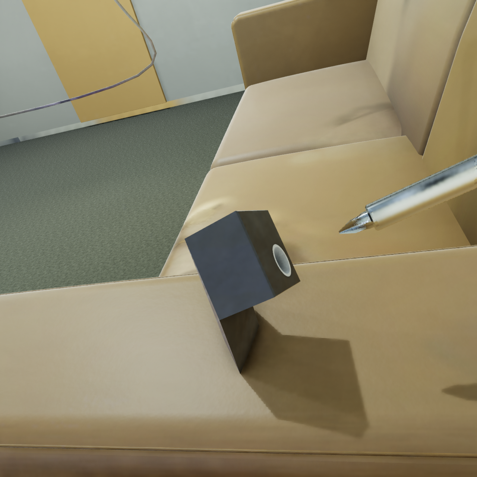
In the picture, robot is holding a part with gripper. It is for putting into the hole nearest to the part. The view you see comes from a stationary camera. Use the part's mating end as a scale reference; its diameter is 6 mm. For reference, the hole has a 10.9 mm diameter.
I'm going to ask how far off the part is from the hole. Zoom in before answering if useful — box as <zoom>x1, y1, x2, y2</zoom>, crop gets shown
<zoom>230, 110, 440, 320</zoom>
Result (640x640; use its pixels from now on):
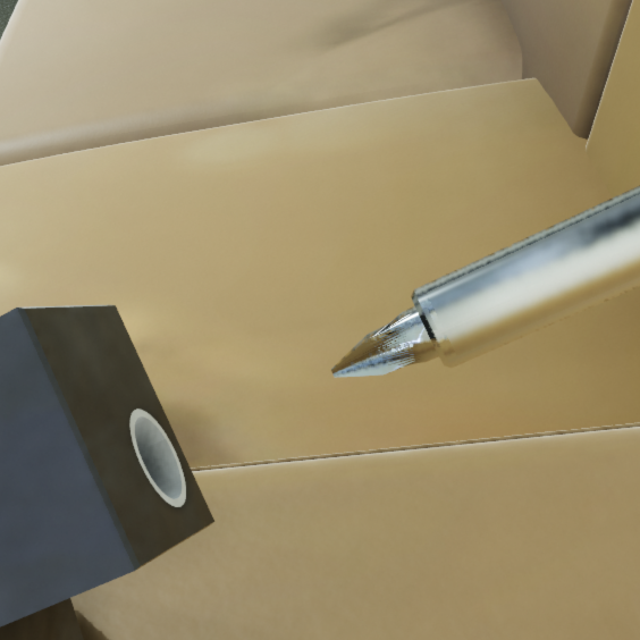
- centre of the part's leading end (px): [332, 373]
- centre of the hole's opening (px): [158, 457]
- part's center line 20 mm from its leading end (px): [509, 294]
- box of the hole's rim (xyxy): [134, 416, 181, 498]
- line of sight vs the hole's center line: 70°
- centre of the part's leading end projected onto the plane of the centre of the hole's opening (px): [145, 459]
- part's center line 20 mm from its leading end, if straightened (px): [508, 292]

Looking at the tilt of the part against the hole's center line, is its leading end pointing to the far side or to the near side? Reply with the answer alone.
near side

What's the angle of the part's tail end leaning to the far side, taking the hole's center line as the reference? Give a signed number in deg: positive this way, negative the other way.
5

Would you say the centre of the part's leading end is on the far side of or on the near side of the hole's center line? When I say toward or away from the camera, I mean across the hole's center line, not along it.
near side

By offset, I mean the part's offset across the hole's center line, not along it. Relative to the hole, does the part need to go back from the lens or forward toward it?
Back from the lens, 4.2 mm.
